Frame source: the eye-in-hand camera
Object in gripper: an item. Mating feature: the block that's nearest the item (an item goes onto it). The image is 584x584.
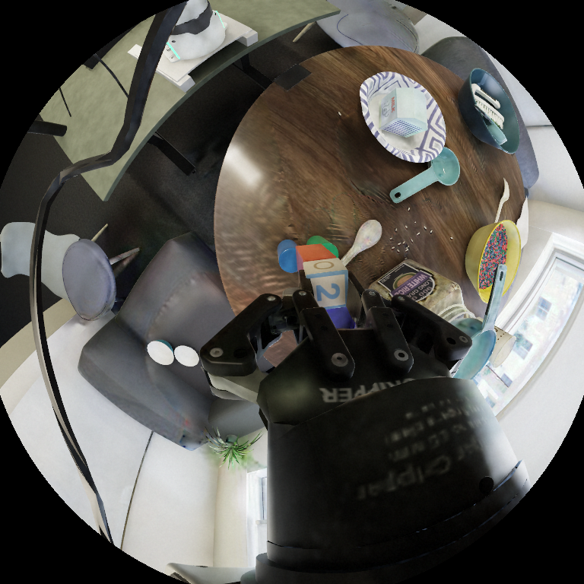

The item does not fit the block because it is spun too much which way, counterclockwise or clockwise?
counterclockwise
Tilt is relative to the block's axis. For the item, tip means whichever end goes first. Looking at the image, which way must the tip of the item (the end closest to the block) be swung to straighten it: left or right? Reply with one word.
left
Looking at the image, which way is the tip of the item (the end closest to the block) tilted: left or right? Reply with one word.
right
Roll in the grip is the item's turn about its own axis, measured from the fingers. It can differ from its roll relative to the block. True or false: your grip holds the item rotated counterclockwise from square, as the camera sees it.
True
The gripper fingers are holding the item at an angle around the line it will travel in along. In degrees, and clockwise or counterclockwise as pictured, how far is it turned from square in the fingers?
9 degrees, counterclockwise
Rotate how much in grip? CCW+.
-9°
